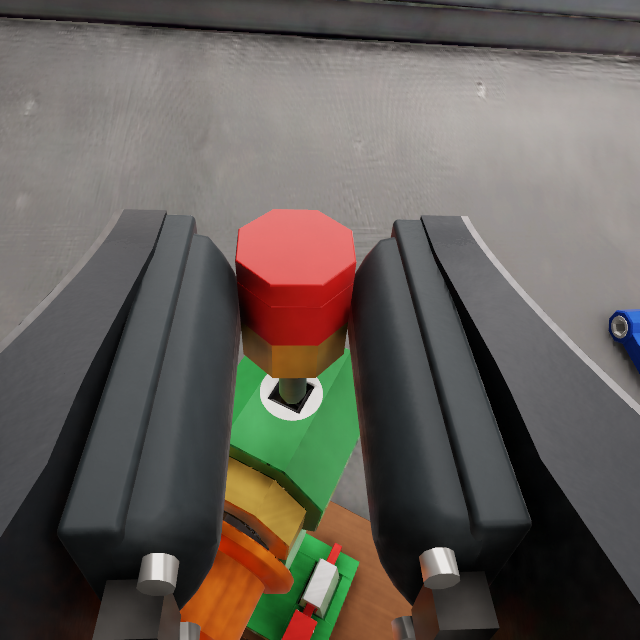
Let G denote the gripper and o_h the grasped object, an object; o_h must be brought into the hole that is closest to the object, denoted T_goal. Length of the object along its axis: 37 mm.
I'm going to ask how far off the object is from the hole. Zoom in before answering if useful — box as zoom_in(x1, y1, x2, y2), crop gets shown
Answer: zoom_in(150, 250, 370, 470)
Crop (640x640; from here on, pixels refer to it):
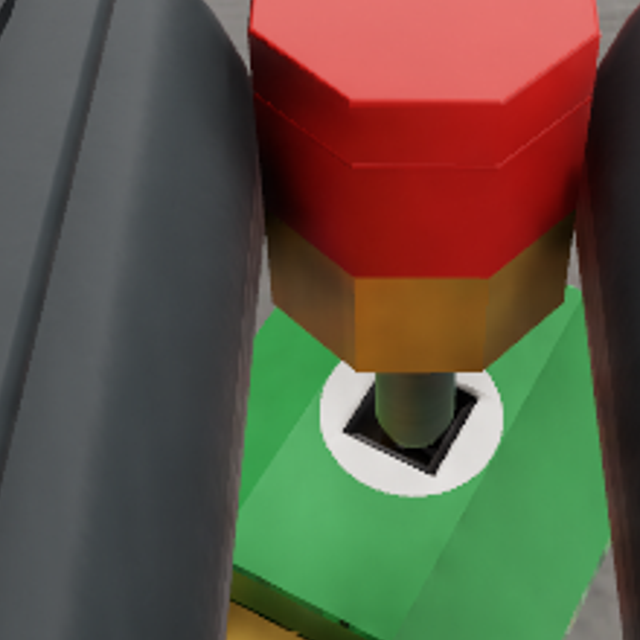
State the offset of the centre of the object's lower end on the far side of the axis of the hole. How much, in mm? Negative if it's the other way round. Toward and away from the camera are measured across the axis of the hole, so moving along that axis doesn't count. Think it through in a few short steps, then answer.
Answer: Leading end at (414, 426), hole at (412, 412)
Gap along the axis ≈ 7.7 mm
Pushed straight in, it lands at (406, 482)
Its miss has a component of 69.5 px to the near side
Scale that way ≈ 12.7 px/mm
Offset = 69.5 / 12.7 = 5.5 mm
So: -5.5
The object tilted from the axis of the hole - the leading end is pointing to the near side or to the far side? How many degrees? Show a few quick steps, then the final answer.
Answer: If it were straight, the object would be seen about 30° from end-on
It's seen about 34° from end-on
Its back end leans 34 - 30 = 4° to the far side, so its leading end points to the near side
So: near side, 4°
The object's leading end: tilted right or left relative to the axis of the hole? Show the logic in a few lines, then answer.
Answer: Leading end at (414, 426)
30 mm back along its center line: (422, 90)
If it were straight, that would be at (457, 123)
The difference has a component of 39.7 px left
At about 20.17 px/mm, that's 39.7 / 20.17 = 2.0 mm
Its back end leans asin(2.0 / 30) = 4° that way, so its leading end points right
So: right
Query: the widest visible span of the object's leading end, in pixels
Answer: 71 px
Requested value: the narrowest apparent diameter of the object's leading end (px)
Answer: 59 px
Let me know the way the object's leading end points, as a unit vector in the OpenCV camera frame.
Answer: [-0.05, 0.67, 0.74]
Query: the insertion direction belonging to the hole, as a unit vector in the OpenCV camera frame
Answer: [-0.11, 0.61, 0.78]
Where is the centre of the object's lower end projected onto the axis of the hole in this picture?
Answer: (420, 354)
